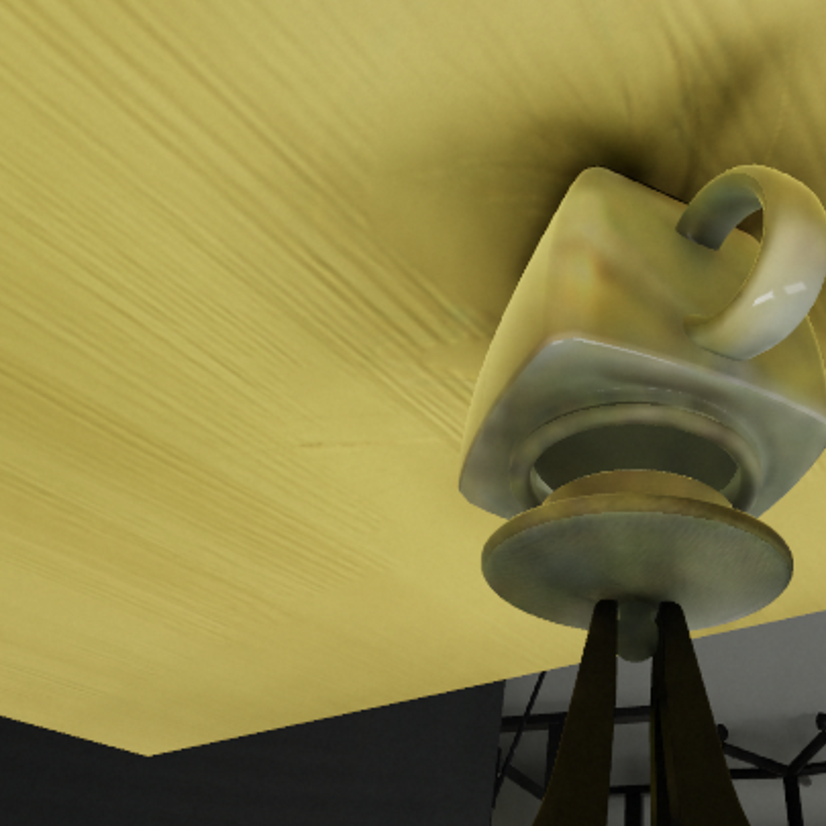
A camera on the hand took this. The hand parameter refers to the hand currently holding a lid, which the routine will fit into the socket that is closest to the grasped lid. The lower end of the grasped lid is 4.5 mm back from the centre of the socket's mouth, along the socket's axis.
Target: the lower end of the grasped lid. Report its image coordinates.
(636, 518)
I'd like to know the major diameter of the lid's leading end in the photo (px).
196 px
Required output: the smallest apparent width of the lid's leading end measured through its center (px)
91 px
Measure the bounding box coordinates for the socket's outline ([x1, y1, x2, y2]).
[526, 426, 742, 546]
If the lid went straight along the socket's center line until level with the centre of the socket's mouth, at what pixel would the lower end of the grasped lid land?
(636, 498)
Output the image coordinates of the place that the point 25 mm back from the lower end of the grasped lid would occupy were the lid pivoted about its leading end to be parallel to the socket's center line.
(636, 646)
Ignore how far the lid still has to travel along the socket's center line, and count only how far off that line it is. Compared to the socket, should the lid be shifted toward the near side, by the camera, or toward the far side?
Toward the near side, 1.7 mm.
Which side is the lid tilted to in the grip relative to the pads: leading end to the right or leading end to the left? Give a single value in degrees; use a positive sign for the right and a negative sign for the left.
0
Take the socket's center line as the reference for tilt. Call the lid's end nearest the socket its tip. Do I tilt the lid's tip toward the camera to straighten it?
No.
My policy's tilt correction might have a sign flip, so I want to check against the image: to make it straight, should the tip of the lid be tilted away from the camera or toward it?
The tip should be tilted away from the camera.
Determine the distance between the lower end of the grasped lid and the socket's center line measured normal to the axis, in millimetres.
1.8 mm
